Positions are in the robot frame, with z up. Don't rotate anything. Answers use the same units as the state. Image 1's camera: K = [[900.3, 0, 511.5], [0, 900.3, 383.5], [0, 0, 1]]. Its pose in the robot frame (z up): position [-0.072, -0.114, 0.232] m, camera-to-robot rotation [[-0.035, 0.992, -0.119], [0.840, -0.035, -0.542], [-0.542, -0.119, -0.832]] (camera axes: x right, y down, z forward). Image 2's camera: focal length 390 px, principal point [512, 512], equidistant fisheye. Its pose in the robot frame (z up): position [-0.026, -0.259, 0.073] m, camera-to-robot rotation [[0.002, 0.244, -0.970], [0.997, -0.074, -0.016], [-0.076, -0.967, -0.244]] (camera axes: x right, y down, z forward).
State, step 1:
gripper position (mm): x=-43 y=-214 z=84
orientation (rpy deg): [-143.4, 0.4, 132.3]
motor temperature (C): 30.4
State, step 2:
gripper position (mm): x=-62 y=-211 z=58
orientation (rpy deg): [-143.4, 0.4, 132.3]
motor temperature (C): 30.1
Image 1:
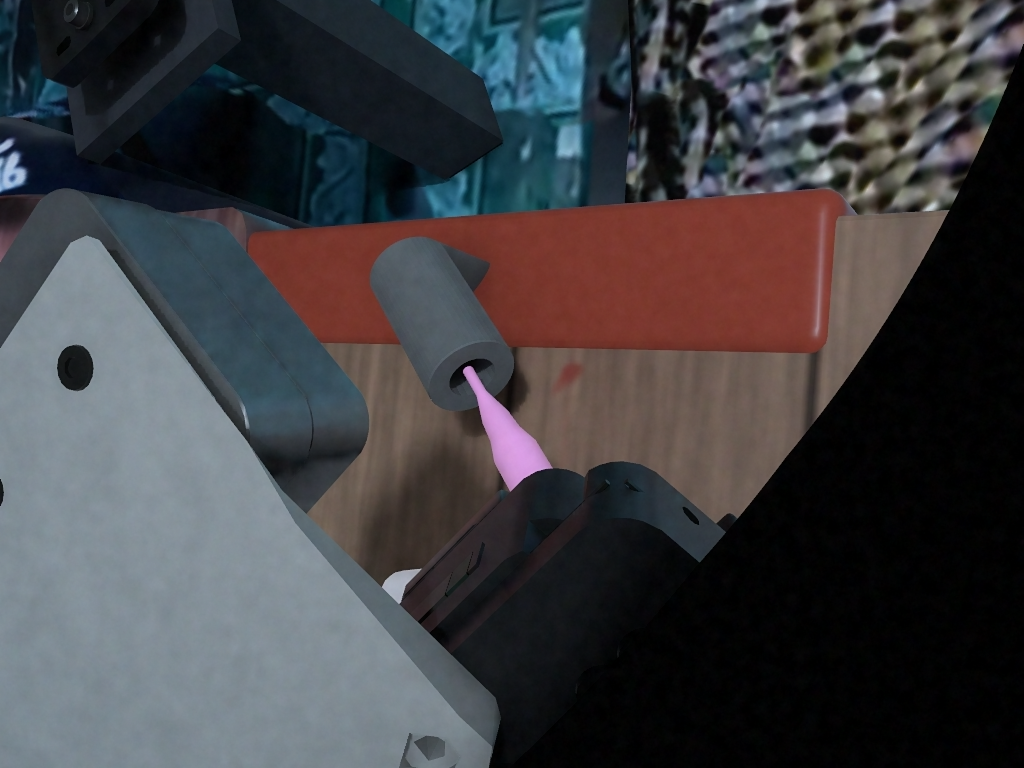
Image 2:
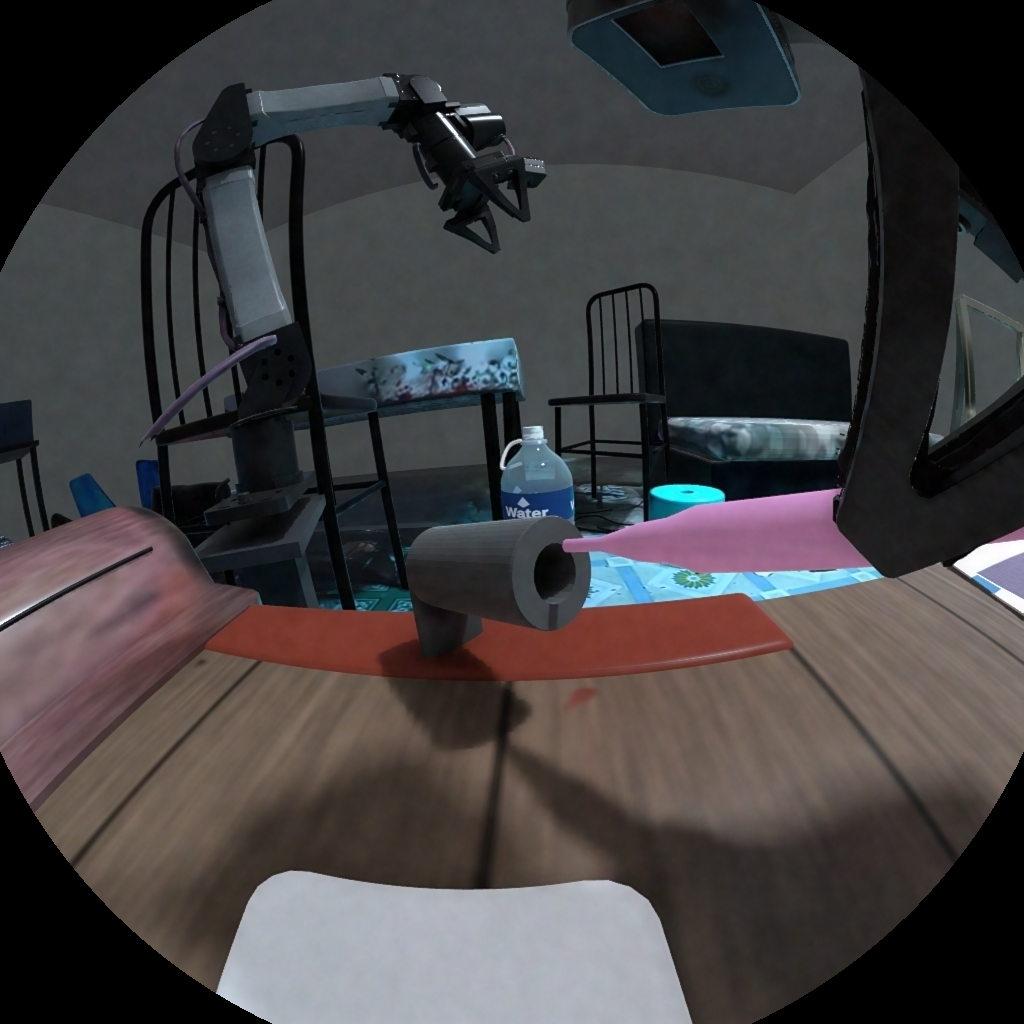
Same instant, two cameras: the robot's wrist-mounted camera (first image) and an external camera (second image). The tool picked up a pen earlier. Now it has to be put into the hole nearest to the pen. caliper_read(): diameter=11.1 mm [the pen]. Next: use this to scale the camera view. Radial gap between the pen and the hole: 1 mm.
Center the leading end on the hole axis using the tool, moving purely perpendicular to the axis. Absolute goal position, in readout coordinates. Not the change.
x=-59 y=-212 z=53
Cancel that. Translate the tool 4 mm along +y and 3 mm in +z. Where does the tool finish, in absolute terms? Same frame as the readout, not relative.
x=-62 y=-207 z=61
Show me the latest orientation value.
[-143.4, 0.4, 132.3]
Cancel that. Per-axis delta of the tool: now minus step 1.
x=-19 y=3 z=-26
